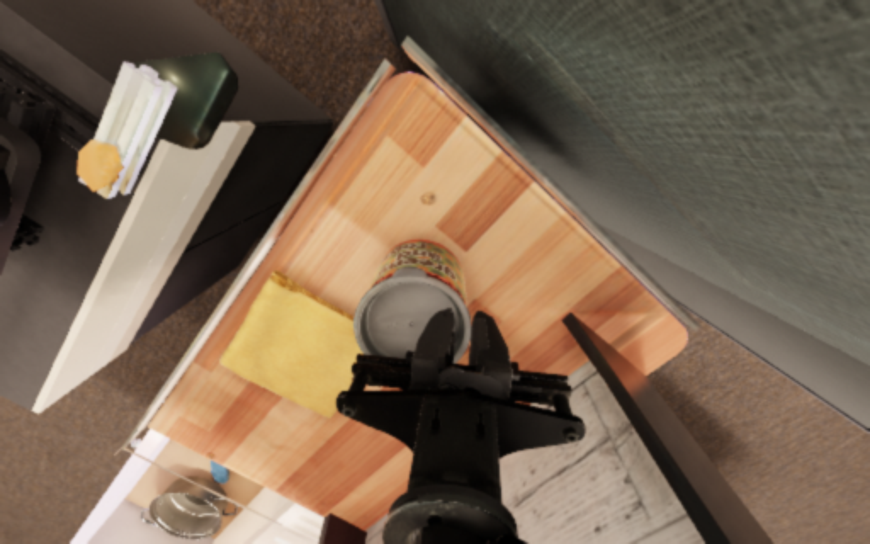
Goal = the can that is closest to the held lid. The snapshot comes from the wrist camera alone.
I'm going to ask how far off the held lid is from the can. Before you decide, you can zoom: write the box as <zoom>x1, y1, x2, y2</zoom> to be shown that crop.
<zoom>350, 220, 560, 430</zoom>
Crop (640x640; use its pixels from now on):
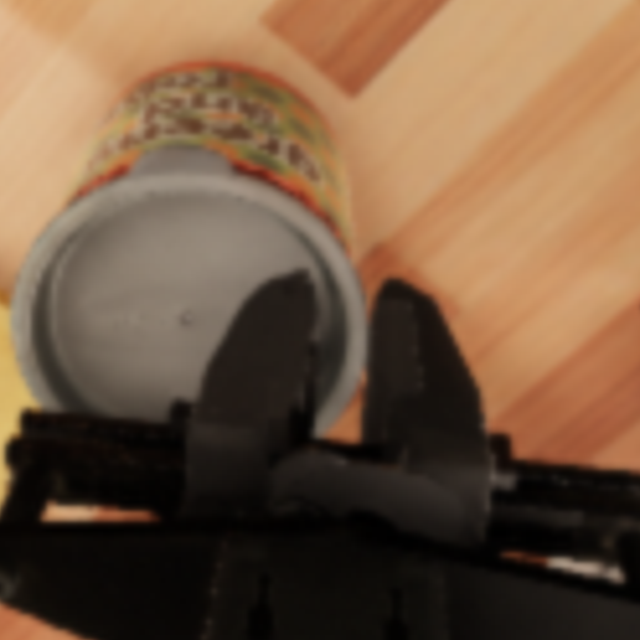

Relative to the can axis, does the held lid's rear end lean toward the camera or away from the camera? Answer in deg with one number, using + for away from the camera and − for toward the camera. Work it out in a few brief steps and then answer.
Leading end at [192, 318]
10 mm back along its center line: [188, 345]
If it were straight, that would be at [187, 349]
The difference has a component of 3.0 px toward the camera
At about 4.61 px/mm, that's 3.0 / 4.61 = 0.7 mm
Its rear end leans asin(0.7 / 10) = 4° that way, so its leading end points away from the camera
Answer: -4

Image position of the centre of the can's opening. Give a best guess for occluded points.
[195, 302]

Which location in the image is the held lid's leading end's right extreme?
[337, 341]

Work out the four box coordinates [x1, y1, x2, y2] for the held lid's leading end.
[46, 183, 338, 441]

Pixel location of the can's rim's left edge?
[37, 278]

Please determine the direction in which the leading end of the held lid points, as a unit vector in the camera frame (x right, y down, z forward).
[0.02, -0.35, 0.94]

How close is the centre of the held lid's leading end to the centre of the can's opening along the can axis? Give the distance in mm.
5.5 mm

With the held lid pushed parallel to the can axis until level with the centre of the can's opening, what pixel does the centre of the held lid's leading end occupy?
[195, 303]

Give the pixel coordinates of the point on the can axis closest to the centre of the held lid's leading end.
[192, 318]
